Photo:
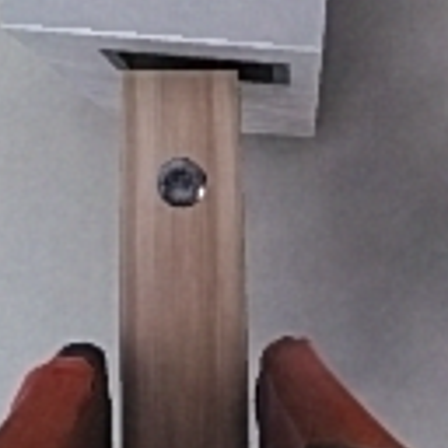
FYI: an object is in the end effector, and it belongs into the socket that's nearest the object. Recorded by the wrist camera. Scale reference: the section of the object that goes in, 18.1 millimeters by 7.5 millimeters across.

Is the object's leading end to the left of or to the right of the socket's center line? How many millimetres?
2.7 mm left
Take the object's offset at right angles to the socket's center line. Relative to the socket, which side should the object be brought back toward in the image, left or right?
Right
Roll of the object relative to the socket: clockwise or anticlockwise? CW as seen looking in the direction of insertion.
Clockwise
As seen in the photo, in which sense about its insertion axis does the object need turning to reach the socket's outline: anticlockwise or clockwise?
anticlockwise
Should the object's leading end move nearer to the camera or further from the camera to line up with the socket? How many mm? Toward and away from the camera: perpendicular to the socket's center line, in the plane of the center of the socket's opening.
Hard to tell from this view: somewhere between 3.0 mm nearer and 8.0 mm further. I'd look again from closer, or from another side.
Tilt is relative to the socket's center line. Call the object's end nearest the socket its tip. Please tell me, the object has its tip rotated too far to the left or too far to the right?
Too far to the left.
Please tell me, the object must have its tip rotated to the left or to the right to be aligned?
To the right.
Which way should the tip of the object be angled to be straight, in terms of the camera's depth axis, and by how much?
Toward the camera, 9°
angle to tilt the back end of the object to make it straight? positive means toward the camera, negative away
-9°
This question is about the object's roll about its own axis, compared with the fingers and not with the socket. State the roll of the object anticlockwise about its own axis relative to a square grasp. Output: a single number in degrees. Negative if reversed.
-2
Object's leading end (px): (179, 77)
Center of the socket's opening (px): (197, 67)
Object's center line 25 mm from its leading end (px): (181, 234)
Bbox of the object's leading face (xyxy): [121, 68, 238, 85]
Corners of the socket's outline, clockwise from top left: (115, 51), (271, 64), (274, 82), (131, 70)
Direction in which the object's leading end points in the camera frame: [-0.01, -0.93, 0.36]
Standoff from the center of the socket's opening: 1.8 mm
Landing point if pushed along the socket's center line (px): (180, 66)
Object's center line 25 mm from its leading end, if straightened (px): (160, 235)
